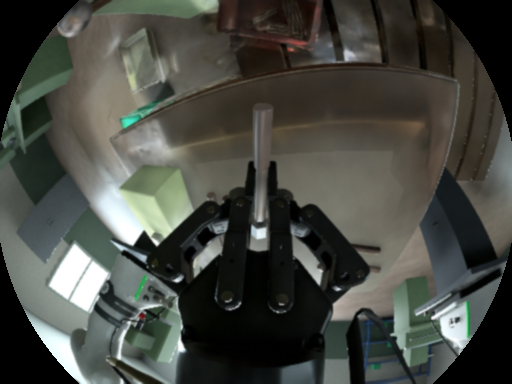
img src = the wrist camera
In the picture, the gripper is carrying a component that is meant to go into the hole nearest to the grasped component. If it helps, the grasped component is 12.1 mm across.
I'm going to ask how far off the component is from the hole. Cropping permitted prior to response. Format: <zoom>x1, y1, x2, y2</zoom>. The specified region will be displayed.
<zoom>200, 170, 300, 270</zoom>
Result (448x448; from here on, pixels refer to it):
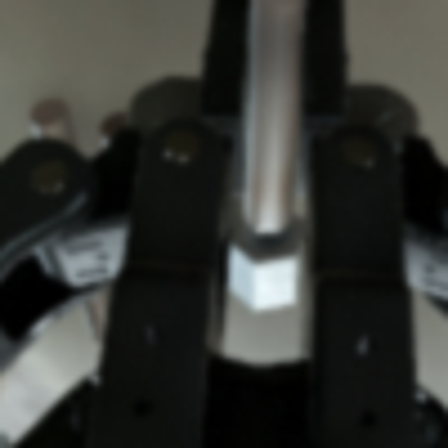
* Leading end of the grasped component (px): (268, 213)
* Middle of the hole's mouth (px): (267, 230)
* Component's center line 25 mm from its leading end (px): (270, 154)
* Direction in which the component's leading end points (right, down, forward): [0.00, 0.64, 0.77]
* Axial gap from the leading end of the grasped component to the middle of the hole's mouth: 11 mm
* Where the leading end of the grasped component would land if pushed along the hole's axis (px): (268, 242)
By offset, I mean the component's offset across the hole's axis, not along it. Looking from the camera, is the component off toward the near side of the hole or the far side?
Near side
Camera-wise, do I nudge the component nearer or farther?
farther
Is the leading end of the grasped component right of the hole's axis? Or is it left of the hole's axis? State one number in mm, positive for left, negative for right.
0
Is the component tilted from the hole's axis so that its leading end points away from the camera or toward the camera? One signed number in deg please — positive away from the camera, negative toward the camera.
+8
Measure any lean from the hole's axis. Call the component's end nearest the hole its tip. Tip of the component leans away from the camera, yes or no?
Yes
